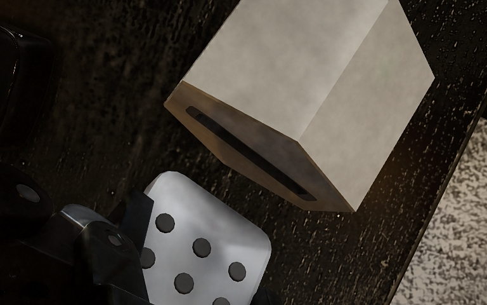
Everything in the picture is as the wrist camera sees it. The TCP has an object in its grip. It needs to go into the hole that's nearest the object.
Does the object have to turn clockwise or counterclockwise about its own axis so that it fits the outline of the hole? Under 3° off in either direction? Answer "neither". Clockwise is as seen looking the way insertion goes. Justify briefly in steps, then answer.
Across its leading end, its midline runs from (168, 171) to (264, 238)
Matched to the hole, that would run from (168, 171) to (265, 238)
So it's rolled about 1° clockwise
=> neither
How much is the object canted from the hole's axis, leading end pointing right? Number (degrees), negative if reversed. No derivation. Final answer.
-6
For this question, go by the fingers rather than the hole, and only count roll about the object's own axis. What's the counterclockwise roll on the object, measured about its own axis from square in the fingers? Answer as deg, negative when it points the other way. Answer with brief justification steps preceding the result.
Across its leading end, its midline runs from (168, 171) to (264, 238)
Square in the fingers, that would run from (170, 169) to (262, 239)
So it's rolled about 4° counterclockwise
=> 4
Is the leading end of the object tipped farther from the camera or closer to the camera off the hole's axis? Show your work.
If it were straight, the object would be seen about 82° from end-on
It's seen about 59° from end-on
Its rear end leans 82 - 59 = 23° closer to the camera, so its leading end points farther from the camera
=> Farther
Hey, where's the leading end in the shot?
(217, 205)
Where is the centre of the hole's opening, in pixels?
(251, 155)
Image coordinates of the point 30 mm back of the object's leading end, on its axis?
(176, 287)
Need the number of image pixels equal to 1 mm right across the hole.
3.0
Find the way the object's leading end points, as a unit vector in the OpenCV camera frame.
[0.36, -0.71, 0.61]
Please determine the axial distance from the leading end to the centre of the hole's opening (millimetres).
20.4 mm
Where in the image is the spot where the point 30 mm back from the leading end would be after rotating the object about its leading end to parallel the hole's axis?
(163, 287)
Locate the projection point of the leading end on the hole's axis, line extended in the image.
(217, 206)
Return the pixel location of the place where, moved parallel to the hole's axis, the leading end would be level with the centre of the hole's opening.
(252, 154)
